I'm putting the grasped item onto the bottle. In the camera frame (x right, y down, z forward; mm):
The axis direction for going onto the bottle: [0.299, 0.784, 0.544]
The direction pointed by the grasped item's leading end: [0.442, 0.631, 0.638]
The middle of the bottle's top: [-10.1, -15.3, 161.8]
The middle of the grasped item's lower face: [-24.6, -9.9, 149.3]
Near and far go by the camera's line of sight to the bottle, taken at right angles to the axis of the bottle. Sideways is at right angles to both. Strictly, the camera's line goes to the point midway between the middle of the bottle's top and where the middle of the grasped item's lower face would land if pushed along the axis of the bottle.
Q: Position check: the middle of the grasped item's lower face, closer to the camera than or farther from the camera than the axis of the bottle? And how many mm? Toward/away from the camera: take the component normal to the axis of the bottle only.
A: 9.1 mm closer

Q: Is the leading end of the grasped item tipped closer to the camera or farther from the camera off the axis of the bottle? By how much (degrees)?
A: 6.6 degrees farther

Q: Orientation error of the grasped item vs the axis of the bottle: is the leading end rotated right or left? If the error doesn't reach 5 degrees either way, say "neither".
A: right

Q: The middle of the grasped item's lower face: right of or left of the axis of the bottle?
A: left
